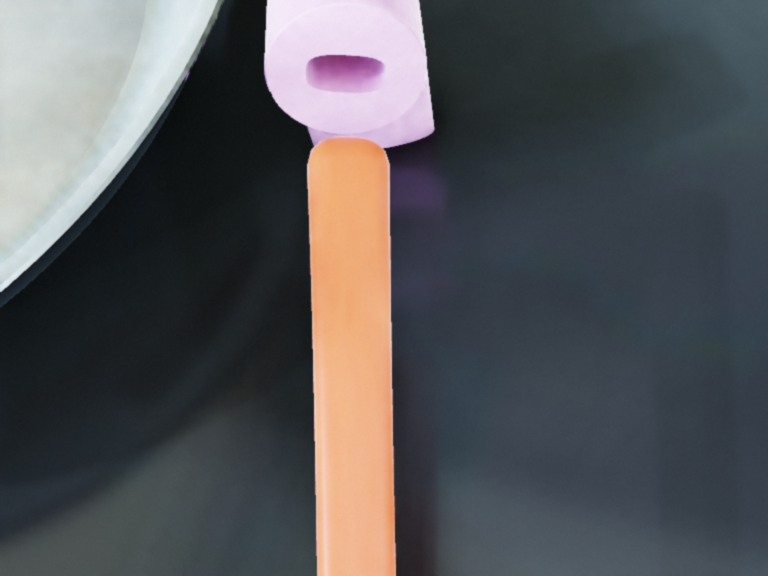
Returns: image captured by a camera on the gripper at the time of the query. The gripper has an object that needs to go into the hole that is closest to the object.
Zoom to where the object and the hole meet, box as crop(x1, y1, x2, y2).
crop(100, 0, 560, 460)
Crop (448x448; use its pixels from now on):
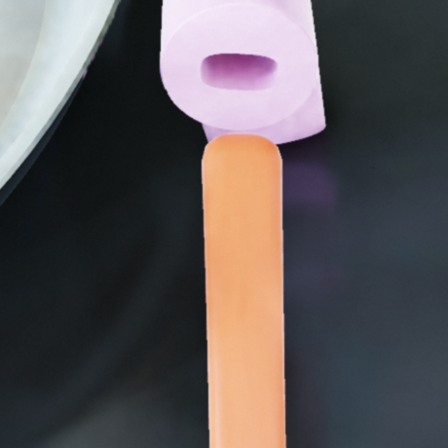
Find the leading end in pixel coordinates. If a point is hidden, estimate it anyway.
[241, 137]
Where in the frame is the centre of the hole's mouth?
[239, 72]
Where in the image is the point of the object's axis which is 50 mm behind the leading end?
[245, 373]
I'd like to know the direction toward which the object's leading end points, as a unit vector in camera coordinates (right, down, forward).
[-0.03, -0.95, 0.30]
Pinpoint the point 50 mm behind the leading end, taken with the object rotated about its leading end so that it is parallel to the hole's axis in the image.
[249, 336]
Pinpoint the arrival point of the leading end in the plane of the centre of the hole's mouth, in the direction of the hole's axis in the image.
[238, 72]
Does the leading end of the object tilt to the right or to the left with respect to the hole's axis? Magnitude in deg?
Right, 1°
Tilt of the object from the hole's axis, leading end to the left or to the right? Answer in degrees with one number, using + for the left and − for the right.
-1
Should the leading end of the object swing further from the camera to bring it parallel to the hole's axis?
Yes
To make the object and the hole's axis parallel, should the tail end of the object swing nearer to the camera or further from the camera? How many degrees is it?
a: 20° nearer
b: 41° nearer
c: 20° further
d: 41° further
a
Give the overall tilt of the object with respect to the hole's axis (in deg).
20°
